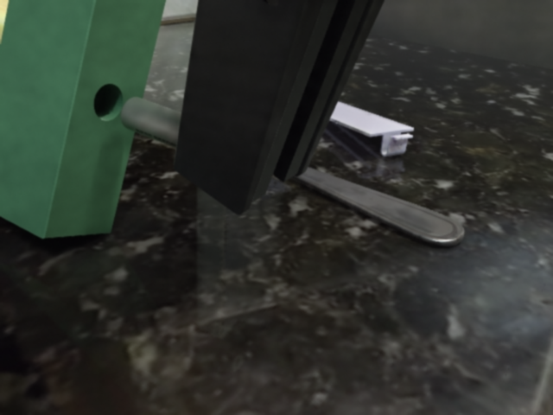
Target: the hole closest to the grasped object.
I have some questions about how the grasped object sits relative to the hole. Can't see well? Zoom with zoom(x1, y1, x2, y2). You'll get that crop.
zoom(70, 60, 200, 190)
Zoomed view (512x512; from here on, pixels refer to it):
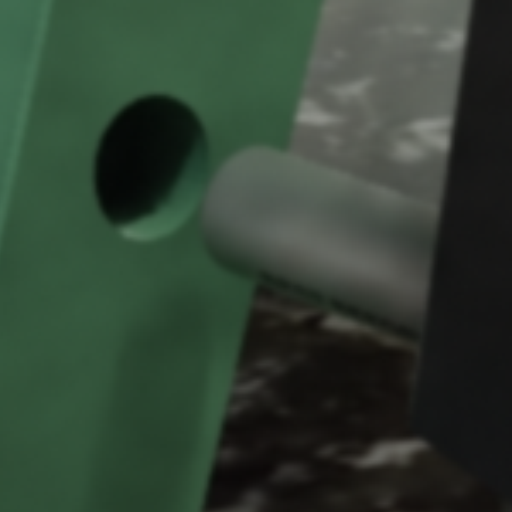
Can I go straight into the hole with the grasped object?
Not yet. Tilt the grasped object's back end 2° toward the top of the picture and 3° nearer to the camera, pivoting on its leading end. Move the grasped object 0.8 mm toward the top of the picture and 5.0 mm nearer to the camera. Then push it straight in.
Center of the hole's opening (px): [153, 167]
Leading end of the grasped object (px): [242, 207]
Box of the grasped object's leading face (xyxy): [193, 143, 289, 270]
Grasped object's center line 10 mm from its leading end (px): [340, 244]
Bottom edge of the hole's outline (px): [133, 238]
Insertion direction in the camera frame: [-0.85, -0.32, 0.42]
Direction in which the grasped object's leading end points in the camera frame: [-0.86, -0.35, 0.38]
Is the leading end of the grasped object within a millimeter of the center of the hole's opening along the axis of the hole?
No
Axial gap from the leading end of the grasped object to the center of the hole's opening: 5.0 mm
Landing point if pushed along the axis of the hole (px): [197, 192]
